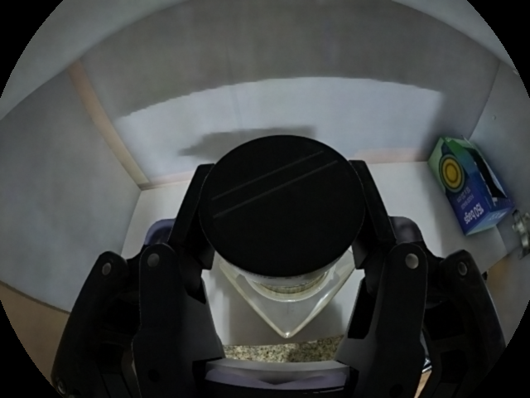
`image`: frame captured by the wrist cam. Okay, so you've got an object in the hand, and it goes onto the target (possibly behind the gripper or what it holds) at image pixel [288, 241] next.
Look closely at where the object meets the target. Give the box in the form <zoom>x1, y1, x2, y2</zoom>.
<zoom>190, 120, 400, 330</zoom>
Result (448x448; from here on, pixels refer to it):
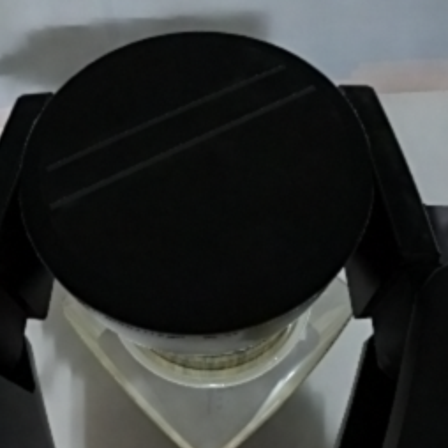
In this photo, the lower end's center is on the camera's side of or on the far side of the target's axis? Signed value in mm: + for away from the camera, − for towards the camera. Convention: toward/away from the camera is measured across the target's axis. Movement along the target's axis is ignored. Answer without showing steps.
0.1
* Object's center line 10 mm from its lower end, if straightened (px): [196, 174]
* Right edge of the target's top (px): [312, 254]
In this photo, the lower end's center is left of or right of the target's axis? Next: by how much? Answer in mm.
2.3 mm left
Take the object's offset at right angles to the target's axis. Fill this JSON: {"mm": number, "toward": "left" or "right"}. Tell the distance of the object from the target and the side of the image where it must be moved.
{"mm": 2.3, "toward": "right"}
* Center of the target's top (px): [210, 259]
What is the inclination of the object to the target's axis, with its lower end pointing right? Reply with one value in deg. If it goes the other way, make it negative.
0.0
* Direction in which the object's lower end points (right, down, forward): [0.10, 0.55, 0.83]
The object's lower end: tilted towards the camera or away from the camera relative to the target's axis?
Away
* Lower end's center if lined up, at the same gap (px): [210, 206]
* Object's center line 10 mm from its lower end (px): [196, 177]
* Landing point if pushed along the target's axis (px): [200, 259]
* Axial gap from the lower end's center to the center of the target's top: 23.6 mm
